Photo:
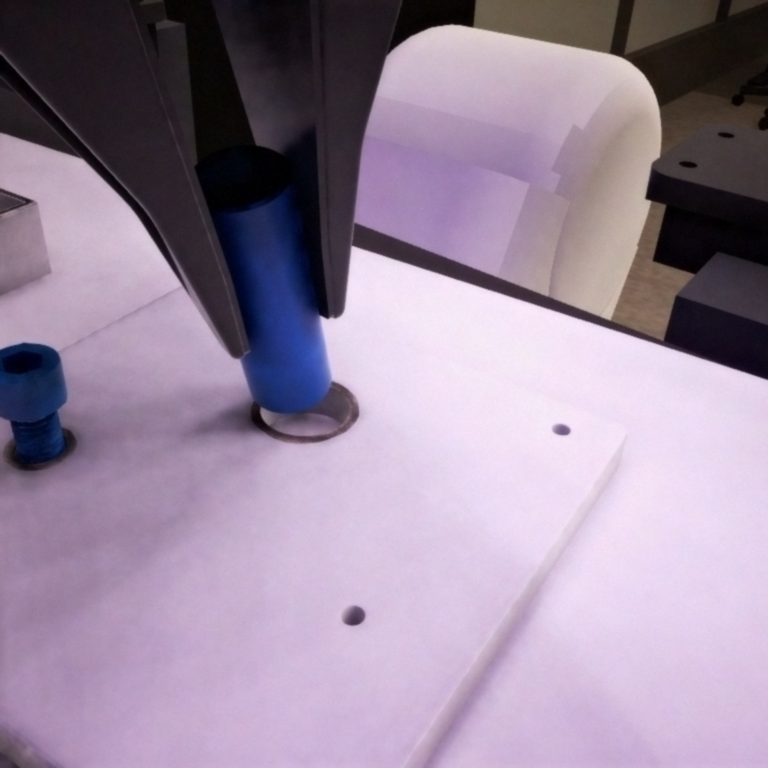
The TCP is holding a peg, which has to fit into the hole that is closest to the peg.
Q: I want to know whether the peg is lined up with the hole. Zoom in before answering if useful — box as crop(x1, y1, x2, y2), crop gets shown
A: crop(80, 120, 520, 560)
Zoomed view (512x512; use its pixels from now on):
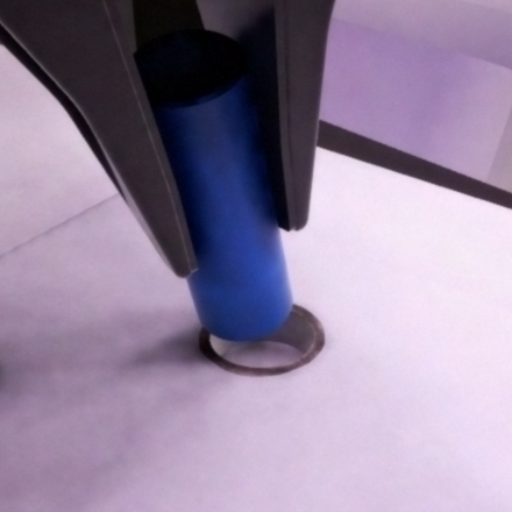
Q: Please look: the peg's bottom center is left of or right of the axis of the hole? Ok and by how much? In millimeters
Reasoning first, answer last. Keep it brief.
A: Bottom at (245, 304), hole at (262, 335)
Gap along the axis ≈ 6.4 mm
Pushed straight in, it lands at (246, 335)
Its miss has a component of 16.0 px left
Scale that way ≈ 5.92 px/mm
Offset = 16.0 / 5.92 = 2.7 mm
Answer: Left, 2.7 mm
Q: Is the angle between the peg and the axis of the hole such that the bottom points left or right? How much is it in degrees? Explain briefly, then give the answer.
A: Bottom at (245, 304)
30 mm back along its center line: (211, 172)
If it were straight, that would be at (240, 139)
The difference has a component of 29.0 px left
At about 6.93 px/mm, that's 29.0 / 6.93 = 4.2 mm
Its tail end leans asin(4.2 / 30) = 8° that way, so its bottom points right
Answer: Right, 8 degrees
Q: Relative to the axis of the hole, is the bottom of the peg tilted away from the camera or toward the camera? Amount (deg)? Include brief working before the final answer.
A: If it were straight, the peg would be seen about 55° from end-on
It's seen about 40° from end-on
Its tail end leans 55 - 40 = 15° toward the camera, so its bottom points away from the camera
Answer: Away, 15 degrees
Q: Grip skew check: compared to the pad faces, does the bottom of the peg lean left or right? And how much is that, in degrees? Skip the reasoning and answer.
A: 0 degrees
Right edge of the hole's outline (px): (314, 334)
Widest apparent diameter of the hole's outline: 104 px
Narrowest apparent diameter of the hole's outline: 62 px
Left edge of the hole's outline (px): (209, 336)
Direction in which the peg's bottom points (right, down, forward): [0.07, 0.63, 0.78]
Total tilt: 17 degrees
